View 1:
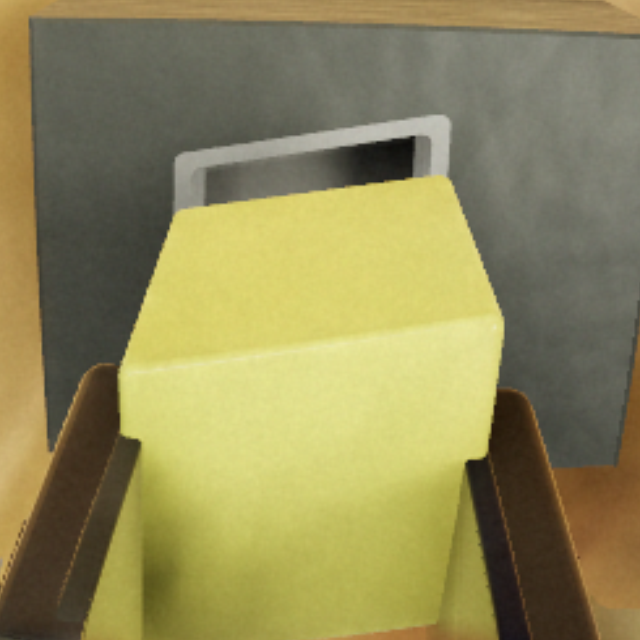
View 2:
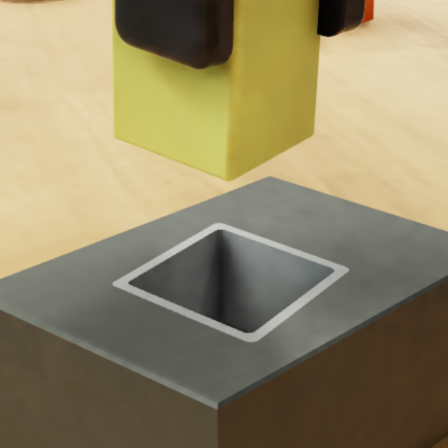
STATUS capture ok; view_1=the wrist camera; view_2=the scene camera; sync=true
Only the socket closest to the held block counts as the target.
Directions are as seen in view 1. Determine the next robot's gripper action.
Tilt the held block's back end 3 degrees toward the viewer, pivoting on its leading end. Shift the held block 4.1 mm away from the viewer. Then guide it straight in.
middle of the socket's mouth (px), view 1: [307, 266]
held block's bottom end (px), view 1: [307, 316]
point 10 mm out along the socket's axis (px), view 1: [306, 296]
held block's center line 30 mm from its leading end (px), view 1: [304, 480]
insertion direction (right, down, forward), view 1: [0.06, -0.26, 0.97]
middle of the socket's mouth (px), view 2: [233, 276]
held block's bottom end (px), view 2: [215, 138]
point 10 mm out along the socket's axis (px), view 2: [233, 225]
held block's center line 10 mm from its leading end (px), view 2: [217, 84]
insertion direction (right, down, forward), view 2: [-0.04, 0.94, 0.34]
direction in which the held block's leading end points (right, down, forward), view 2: [-0.07, 0.93, 0.37]
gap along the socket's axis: 25.5 mm
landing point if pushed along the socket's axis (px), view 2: [217, 270]
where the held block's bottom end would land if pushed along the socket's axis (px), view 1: [308, 235]
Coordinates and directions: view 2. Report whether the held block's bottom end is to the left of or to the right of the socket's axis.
left
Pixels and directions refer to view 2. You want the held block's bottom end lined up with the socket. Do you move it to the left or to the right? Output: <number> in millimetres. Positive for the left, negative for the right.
-2.9
